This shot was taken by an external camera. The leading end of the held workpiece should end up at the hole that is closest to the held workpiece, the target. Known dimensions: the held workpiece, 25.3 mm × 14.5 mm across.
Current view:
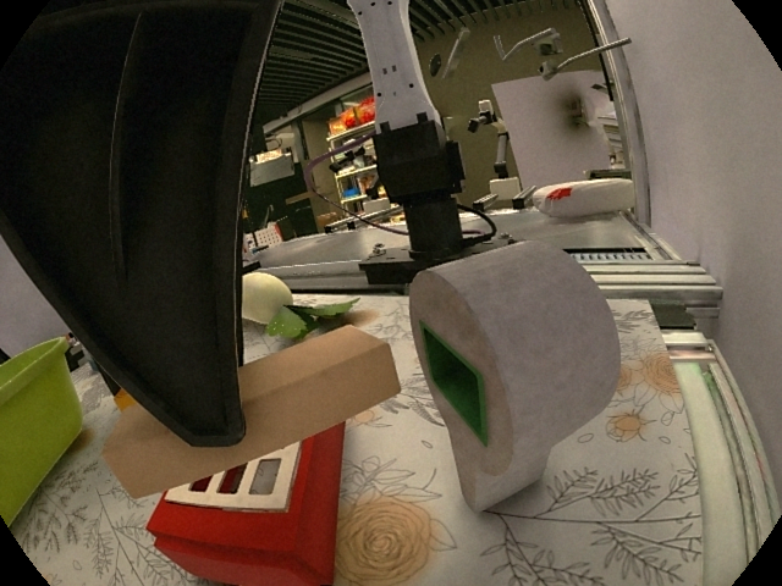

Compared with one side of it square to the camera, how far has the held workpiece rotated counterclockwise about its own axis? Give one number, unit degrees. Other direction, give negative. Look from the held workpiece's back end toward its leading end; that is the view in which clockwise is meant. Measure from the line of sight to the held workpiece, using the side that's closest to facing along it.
-25
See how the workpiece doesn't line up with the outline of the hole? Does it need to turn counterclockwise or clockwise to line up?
clockwise
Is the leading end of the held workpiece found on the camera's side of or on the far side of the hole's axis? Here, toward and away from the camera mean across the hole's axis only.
Far side
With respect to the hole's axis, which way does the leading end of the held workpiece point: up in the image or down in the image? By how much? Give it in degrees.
Up, 6°
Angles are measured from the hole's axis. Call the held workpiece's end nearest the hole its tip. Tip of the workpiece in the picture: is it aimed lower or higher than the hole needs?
higher
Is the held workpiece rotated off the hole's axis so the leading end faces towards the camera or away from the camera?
Away
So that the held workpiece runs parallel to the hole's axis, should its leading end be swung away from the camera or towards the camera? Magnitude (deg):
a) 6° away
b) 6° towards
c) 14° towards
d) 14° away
c
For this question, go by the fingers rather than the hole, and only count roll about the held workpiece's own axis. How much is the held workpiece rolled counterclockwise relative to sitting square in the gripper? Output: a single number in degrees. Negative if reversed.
-4
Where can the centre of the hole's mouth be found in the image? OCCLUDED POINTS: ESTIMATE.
[450, 378]
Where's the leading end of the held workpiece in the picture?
[374, 355]
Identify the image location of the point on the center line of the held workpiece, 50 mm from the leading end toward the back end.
[203, 424]
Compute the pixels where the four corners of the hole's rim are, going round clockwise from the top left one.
[422, 325], [477, 376], [482, 438], [433, 379]
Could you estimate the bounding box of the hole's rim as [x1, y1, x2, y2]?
[422, 325, 482, 438]
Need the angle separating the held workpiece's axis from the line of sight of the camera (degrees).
70°
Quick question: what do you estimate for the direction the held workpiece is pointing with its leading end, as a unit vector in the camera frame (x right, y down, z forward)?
[0.84, -0.31, 0.45]
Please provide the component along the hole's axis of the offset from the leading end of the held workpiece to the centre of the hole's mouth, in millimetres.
15.6 mm
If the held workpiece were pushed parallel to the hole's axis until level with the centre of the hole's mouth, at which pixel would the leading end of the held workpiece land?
[425, 337]
